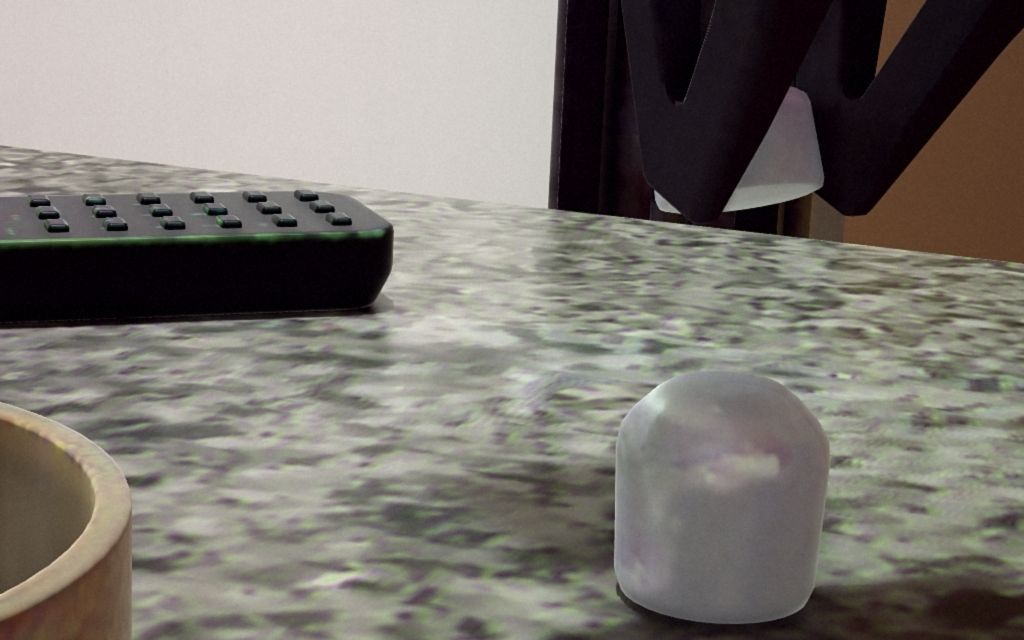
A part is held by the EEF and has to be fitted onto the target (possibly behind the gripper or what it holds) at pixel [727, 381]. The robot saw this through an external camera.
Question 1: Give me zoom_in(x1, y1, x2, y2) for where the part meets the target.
zoom_in(550, 140, 930, 520)
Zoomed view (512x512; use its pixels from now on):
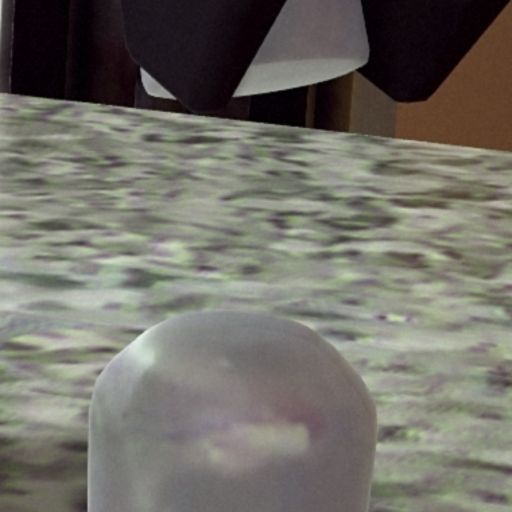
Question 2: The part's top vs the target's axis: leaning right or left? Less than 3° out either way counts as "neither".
left
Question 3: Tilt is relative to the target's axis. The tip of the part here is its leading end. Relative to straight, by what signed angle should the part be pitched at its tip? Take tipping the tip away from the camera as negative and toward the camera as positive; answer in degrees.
-18.2°
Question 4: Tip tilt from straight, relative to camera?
18.2° toward the camera.
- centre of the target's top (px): (239, 325)
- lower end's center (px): (257, 80)
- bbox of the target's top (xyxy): [156, 304, 323, 348]
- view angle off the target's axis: 75.1°
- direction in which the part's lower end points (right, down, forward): [0.13, 0.99, -0.10]
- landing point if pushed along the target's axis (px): (239, 326)
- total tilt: 21.6°
